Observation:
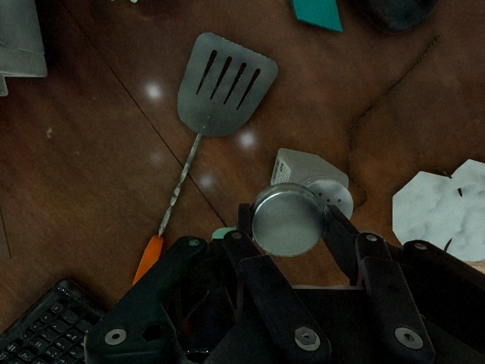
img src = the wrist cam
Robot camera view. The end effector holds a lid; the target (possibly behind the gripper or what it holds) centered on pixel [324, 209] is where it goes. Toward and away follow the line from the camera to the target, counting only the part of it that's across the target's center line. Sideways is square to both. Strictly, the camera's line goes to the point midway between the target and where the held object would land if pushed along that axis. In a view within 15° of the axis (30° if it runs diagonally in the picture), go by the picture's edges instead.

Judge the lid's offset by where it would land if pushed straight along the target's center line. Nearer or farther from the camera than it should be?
nearer
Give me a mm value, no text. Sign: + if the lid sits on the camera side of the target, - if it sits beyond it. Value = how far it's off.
15.4
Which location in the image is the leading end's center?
[285, 216]
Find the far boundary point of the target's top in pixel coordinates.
[336, 232]
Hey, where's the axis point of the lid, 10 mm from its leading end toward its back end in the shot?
[288, 224]
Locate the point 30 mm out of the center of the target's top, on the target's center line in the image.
[339, 230]
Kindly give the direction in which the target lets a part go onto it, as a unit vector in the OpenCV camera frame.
[0.00, -0.29, 0.96]
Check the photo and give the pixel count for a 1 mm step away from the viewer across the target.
1.4
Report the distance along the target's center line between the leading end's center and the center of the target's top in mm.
14.6 mm
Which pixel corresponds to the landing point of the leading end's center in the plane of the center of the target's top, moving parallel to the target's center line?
[281, 207]
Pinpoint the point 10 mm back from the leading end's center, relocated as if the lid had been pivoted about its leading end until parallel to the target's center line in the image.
[288, 224]
